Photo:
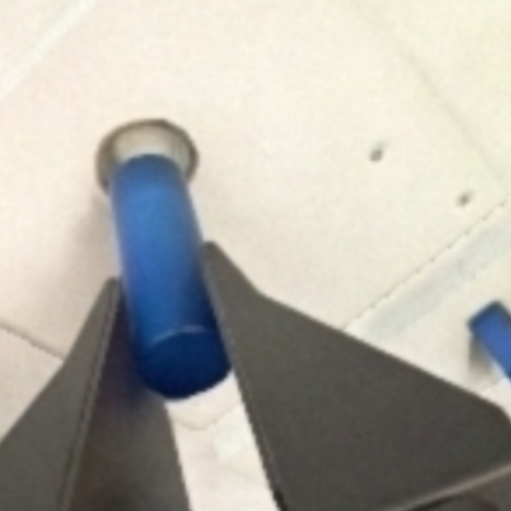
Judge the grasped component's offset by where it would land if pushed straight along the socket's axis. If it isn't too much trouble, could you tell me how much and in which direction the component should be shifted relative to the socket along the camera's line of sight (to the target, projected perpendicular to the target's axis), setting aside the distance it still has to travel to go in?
1.8 mm away from the camera
